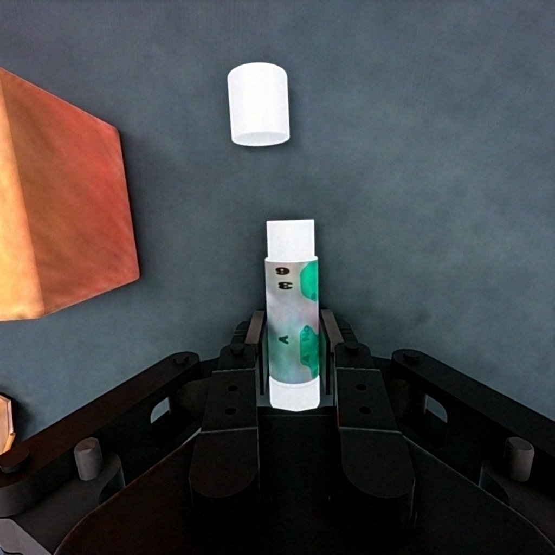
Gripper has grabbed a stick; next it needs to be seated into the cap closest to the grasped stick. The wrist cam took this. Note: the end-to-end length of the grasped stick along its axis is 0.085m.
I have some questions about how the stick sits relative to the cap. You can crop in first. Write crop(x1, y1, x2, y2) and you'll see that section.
crop(170, 80, 460, 370)
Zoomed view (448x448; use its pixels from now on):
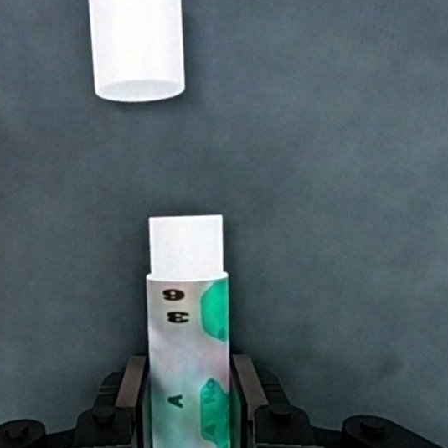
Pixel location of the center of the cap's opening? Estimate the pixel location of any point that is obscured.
(140, 91)
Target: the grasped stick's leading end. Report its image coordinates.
(185, 216)
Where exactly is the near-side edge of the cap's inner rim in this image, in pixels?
(138, 81)
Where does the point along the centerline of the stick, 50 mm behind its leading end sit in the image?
(189, 387)
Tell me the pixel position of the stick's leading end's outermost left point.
(149, 217)
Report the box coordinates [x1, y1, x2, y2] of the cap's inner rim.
[101, 81, 178, 100]
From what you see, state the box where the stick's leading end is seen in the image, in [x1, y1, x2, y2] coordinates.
[149, 215, 221, 217]
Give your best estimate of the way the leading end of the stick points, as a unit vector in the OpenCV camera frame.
[-0.03, -0.98, -0.17]
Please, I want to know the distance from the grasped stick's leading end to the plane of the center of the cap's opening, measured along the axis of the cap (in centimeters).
3.33 cm
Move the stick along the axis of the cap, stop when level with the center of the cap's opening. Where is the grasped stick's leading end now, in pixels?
(179, 90)
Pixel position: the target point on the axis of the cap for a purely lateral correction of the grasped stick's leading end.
(147, 218)
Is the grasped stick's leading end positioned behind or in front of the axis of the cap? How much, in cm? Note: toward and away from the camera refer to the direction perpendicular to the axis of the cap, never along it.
Behind, 0.15 cm
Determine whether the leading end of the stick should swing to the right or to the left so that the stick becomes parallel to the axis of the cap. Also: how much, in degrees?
Left, 1°
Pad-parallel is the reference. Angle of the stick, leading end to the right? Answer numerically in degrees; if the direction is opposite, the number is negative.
0
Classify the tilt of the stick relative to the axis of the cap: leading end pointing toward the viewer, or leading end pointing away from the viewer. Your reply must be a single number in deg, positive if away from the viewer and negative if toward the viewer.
0
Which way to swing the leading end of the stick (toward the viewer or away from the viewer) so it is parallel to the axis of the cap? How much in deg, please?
0°
